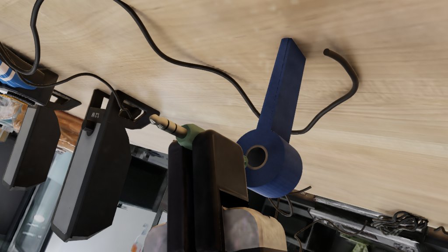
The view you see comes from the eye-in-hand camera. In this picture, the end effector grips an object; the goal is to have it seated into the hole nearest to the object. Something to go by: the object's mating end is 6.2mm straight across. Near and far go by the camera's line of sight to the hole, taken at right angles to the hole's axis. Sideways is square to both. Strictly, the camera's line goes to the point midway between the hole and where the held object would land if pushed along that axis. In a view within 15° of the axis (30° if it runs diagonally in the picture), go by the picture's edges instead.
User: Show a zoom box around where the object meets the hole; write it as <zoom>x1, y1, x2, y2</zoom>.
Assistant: <zoom>190, 100, 290, 200</zoom>
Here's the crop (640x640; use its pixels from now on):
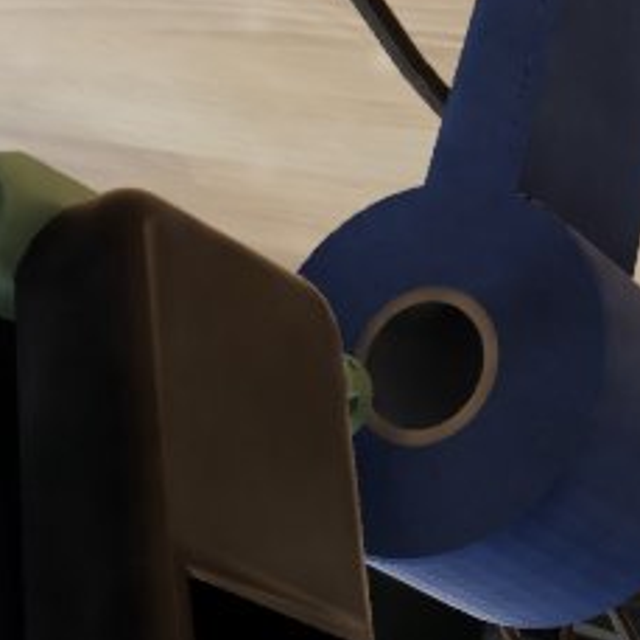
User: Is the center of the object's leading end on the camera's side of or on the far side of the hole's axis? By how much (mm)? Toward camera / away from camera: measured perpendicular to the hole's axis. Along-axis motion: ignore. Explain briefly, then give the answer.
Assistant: Leading end at (333, 400), hole at (423, 365)
Gap along the axis ≈ 3.2 mm
Pushed straight in, it lands at (358, 414)
Its miss has a component of 29.5 px away from the camera
Scale that way ≈ 13.49 px/mm
Offset = 29.5 / 13.49 = 2.2 mm
So: Far side, 2.2 mm
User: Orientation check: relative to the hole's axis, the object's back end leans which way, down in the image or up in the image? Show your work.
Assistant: Leading end at (333, 400)
30 mm back along its center line: (36, 253)
If it were straight, that would be at (48, 230)
The difference has a component of 25.9 px down in the image
At about 19.48 px/mm, that's 25.9 / 19.48 = 1.3 mm
Its back end leans asin(1.3 / 30) = 2° that way, so its leading end points up in the image
So: Down
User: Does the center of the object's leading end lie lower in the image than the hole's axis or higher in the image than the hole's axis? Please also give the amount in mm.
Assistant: Lower, 4.8 mm
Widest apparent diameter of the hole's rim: 135 px
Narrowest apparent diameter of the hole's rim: 113 px
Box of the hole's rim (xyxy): [364, 300, 483, 430]
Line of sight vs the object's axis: 35 degrees
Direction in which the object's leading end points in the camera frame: [0.55, 0.33, 0.77]
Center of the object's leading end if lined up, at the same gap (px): (399, 349)
